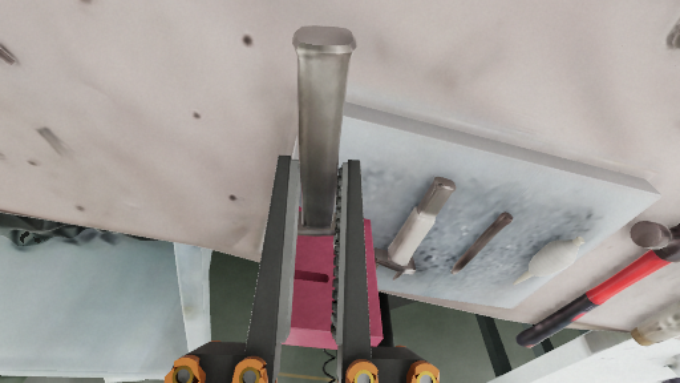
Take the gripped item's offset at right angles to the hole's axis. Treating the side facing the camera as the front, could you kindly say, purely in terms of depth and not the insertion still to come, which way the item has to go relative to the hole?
Toward the back
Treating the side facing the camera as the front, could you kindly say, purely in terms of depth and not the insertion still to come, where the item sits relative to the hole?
In front of it
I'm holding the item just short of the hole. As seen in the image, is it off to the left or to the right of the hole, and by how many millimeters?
To the left, 2.7 mm
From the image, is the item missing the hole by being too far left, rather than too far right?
Yes
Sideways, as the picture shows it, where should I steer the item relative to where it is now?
Further right
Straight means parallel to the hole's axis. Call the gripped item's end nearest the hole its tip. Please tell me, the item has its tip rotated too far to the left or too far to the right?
Too far to the right.
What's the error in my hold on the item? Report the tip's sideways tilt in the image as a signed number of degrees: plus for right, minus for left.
8°
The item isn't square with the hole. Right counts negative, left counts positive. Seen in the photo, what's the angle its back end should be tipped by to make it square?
-8°
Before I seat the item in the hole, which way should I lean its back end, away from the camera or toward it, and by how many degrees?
Away from the camera, by 14 degrees.
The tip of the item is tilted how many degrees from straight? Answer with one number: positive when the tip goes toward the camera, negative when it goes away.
-14°
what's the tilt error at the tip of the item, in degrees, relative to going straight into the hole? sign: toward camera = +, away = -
-14°
